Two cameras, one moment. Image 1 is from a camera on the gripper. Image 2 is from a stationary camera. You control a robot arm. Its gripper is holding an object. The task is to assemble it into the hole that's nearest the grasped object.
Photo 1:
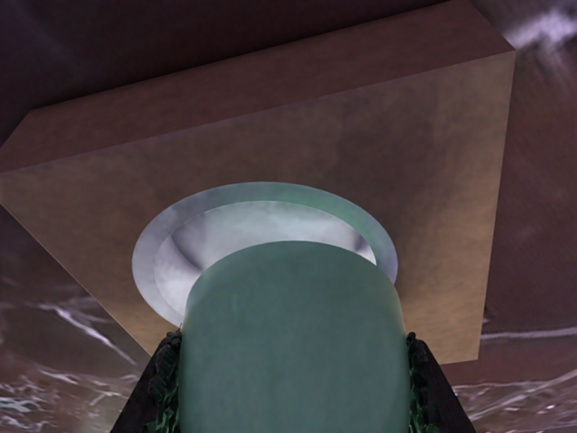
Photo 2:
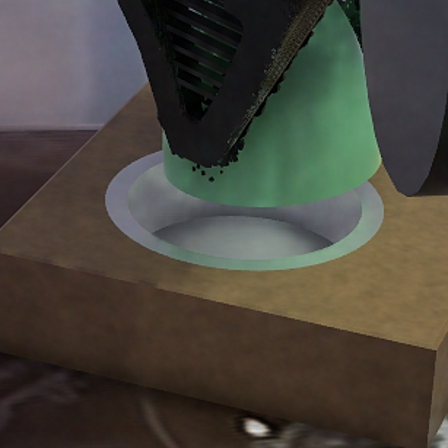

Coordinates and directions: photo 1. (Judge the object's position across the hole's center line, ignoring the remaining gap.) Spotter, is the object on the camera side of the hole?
No
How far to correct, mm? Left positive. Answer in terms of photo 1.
7.6 mm
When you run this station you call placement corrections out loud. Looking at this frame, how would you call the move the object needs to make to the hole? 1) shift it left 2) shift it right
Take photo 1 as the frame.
1
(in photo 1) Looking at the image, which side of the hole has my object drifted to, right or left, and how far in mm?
Right, 7.6 mm
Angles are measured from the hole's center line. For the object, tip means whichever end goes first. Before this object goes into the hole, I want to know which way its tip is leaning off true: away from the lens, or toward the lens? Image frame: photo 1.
Away from the lens
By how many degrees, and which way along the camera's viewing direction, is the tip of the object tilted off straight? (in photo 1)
6° away from the camera
